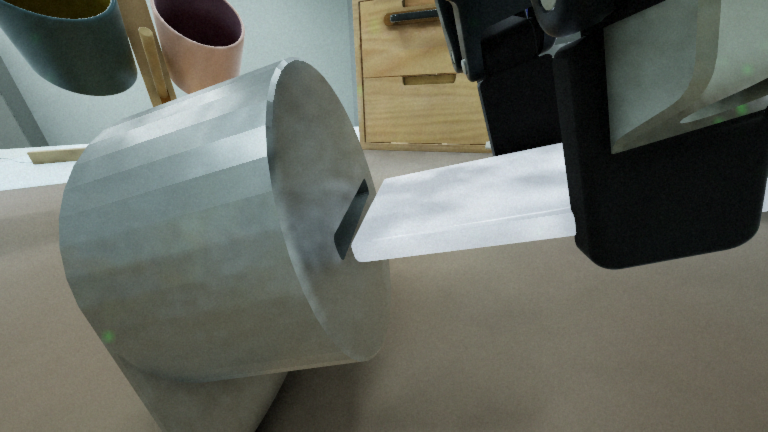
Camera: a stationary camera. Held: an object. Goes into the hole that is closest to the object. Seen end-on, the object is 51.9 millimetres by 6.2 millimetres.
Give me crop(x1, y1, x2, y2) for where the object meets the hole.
crop(310, 80, 580, 350)
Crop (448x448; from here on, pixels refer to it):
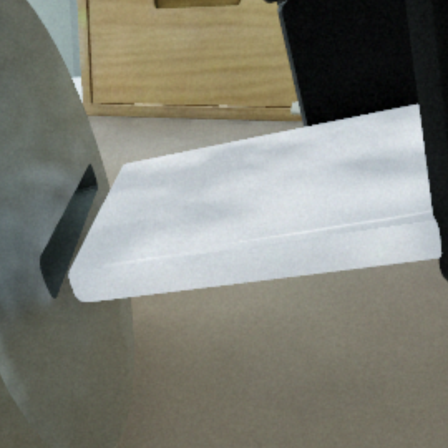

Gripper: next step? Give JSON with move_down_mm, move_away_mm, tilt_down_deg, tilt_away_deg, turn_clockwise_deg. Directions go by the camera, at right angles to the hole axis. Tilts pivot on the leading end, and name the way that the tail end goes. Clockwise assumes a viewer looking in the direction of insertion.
{"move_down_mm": -1.9, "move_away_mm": -0.5, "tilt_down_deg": -3, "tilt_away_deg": 4, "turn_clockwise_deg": 0}
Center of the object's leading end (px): [103, 216]
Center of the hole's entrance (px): [77, 212]
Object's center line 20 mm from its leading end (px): [207, 197]
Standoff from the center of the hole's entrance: 4.8 mm
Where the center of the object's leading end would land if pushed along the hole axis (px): [80, 221]
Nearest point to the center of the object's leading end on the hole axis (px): [100, 206]
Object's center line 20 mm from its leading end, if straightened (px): [205, 191]
